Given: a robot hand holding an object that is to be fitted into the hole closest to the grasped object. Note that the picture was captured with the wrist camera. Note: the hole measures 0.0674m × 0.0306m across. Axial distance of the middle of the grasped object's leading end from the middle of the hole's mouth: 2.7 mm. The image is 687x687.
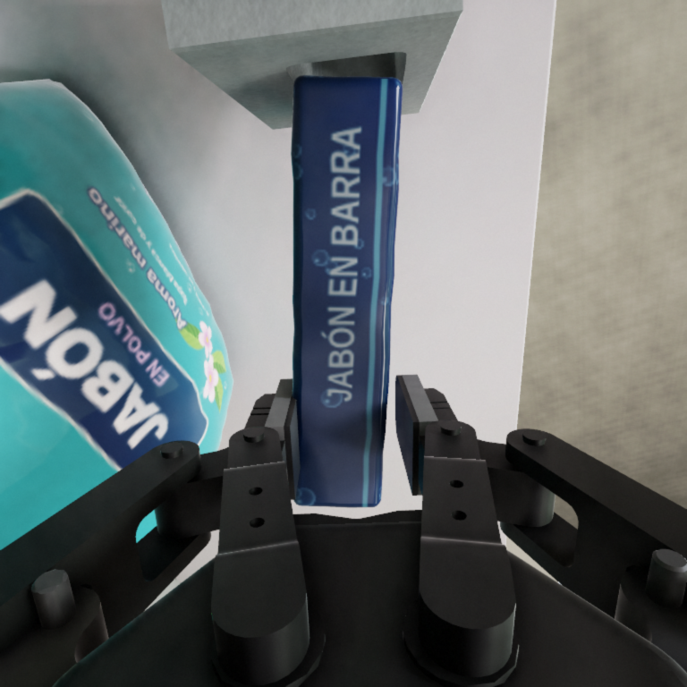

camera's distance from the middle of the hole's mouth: 16.9 cm
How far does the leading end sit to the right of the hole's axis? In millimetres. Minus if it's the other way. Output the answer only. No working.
-1.9
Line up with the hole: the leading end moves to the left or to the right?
right
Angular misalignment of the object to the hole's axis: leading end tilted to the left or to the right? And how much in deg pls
7 degrees right
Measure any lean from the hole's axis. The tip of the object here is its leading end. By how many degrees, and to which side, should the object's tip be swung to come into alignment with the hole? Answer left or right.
7 degrees, left
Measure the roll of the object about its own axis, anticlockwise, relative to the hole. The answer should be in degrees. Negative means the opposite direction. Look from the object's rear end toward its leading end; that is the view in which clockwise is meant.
-4
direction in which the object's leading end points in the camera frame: [0.03, -0.97, -0.26]
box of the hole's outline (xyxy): [283, 50, 409, 117]
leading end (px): (347, 100)
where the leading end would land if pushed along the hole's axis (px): (346, 91)
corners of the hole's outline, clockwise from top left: (283, 66), (409, 50), (397, 107), (316, 117)
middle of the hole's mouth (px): (352, 91)
